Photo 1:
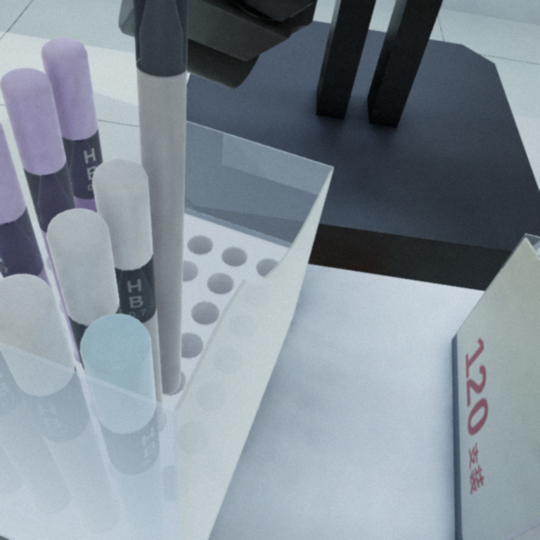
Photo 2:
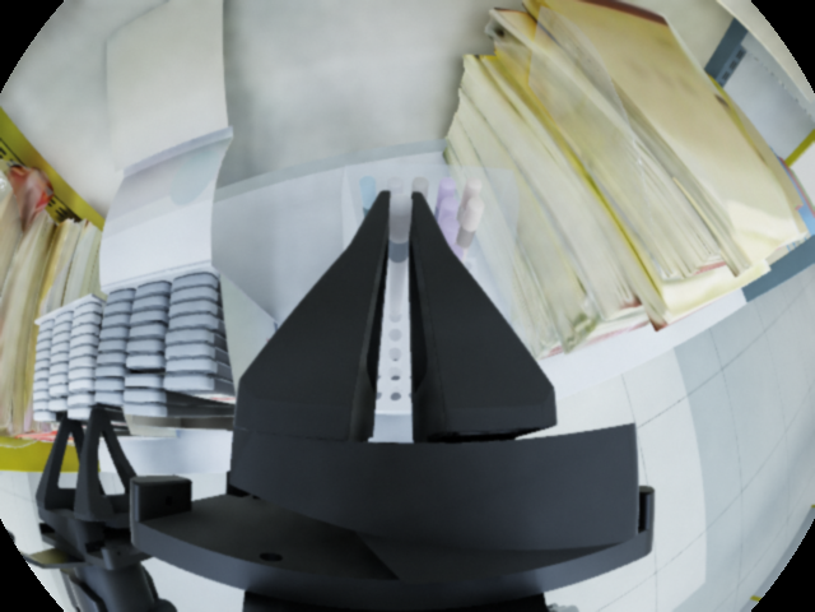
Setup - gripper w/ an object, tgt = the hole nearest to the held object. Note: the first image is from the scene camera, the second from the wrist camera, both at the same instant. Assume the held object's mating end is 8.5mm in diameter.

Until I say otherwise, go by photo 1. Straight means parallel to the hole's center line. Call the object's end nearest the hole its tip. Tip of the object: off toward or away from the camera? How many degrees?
Toward, 6°
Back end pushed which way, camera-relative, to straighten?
Toward the camera.
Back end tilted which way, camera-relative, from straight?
Away from the camera.
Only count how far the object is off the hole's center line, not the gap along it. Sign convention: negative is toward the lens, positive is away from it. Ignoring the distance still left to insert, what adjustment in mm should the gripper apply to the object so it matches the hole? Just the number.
2.6
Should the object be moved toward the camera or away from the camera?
away from the camera
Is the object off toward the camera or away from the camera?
toward the camera
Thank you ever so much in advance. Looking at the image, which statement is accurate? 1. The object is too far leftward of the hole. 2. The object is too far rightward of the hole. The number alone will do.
1
